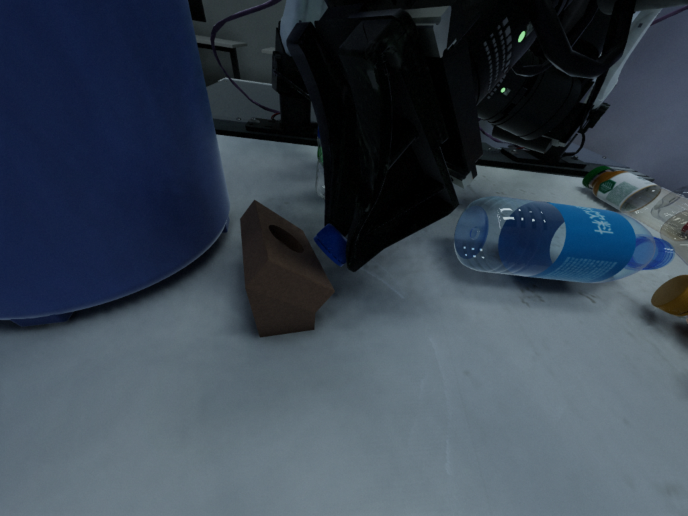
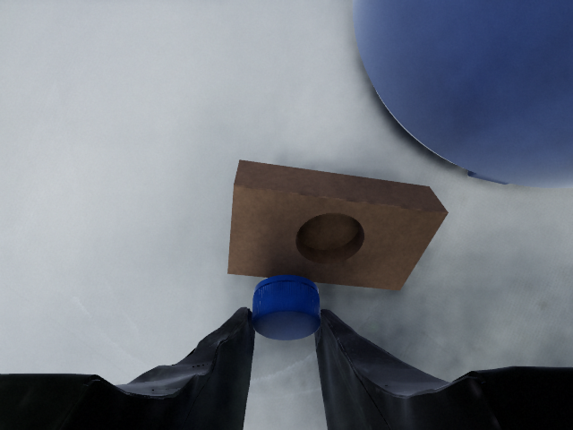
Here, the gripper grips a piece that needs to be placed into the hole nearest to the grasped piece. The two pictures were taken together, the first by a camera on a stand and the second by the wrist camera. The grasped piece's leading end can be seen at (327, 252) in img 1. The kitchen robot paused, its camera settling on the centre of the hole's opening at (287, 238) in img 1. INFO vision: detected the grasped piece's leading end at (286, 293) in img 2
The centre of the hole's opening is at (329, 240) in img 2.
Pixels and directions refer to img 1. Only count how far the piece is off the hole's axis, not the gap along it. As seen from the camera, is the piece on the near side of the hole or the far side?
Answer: near
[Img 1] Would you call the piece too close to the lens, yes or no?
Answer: Yes
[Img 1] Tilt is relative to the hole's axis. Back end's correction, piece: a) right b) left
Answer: b
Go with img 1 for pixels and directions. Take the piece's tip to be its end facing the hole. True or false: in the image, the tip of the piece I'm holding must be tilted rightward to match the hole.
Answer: True
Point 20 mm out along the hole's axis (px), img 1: (304, 217)
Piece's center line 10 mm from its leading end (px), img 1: (337, 242)
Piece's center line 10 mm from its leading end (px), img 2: (286, 314)
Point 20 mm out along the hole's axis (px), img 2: (336, 275)
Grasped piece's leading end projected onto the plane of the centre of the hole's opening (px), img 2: (285, 272)
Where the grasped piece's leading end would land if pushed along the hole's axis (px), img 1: (317, 264)
